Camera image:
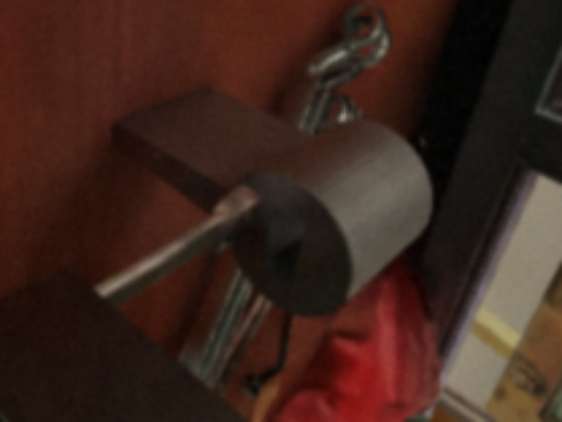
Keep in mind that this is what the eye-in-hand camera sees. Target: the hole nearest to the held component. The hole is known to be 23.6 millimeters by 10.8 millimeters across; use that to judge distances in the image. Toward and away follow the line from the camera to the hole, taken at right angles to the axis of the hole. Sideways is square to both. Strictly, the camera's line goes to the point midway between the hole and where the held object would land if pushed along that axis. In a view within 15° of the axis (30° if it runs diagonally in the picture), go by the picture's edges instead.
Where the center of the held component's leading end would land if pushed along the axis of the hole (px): (252, 205)
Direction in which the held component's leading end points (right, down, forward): [0.51, -0.21, 0.83]
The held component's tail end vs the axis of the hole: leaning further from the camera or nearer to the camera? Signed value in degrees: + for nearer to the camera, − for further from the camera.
13
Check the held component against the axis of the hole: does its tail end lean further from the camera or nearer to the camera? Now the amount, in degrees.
13° nearer
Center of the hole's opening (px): (283, 246)
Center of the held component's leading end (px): (248, 208)
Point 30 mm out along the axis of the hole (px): (210, 298)
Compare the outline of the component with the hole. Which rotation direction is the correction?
Counterclockwise
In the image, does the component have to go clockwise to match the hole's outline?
No.
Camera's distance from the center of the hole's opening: 19.0 cm
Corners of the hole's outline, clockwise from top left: (274, 203), (306, 223), (291, 287), (262, 267)
